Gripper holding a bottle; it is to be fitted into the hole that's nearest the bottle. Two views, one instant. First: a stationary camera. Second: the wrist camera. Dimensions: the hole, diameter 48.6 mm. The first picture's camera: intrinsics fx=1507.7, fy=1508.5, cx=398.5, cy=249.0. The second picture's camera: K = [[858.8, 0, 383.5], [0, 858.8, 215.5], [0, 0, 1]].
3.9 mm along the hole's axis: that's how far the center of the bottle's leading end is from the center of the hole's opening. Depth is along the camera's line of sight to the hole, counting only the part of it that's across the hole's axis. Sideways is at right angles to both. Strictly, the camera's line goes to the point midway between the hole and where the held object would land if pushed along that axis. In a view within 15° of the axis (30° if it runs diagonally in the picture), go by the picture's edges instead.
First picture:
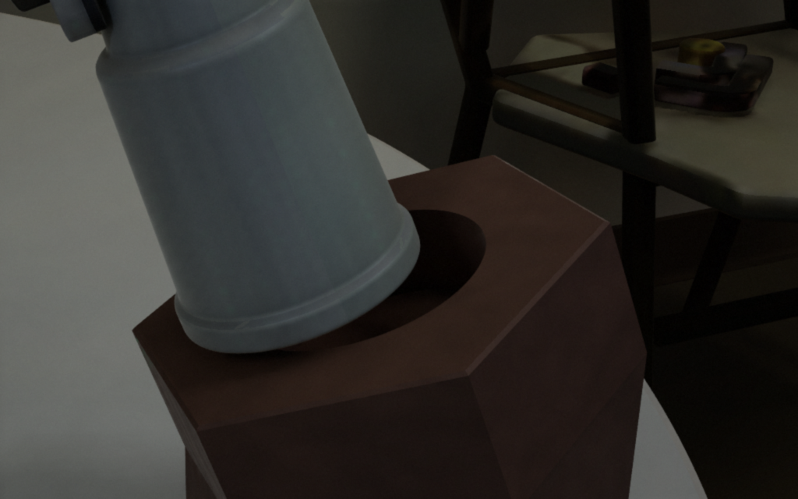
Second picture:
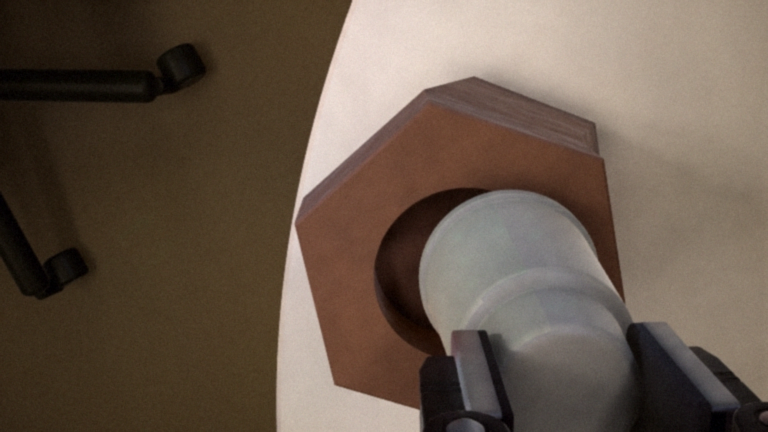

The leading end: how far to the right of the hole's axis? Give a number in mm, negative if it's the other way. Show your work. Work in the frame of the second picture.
Leading end at (506, 274), hole at (464, 276)
Gap along the axis ≈ 3.9 mm
Pushed straight in, it lands at (504, 270)
Its miss has a component of 39.5 px right
Scale that way ≈ 3.77 px/mm
Offset = 39.5 / 3.77 = 10.5 mm
So: +10.5
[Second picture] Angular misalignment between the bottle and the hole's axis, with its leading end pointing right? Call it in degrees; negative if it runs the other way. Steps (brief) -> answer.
Leading end at (506, 274)
50 mm back along its center line: (544, 353)
If it were straight, that would be at (542, 353)
The difference has a component of 1.8 px right
At about 4.9 px/mm, that's 1.8 / 4.9 = 0.4 mm
Its rear end leans asin(0.4 / 50) = 0° that way
So: 0
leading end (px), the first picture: (301, 282)
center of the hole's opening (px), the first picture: (360, 276)
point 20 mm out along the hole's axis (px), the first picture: (326, 182)
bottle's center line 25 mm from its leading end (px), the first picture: (254, 164)
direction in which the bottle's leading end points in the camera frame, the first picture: [0.31, 0.85, 0.43]
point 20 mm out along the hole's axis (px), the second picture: (473, 303)
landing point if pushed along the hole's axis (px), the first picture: (308, 300)
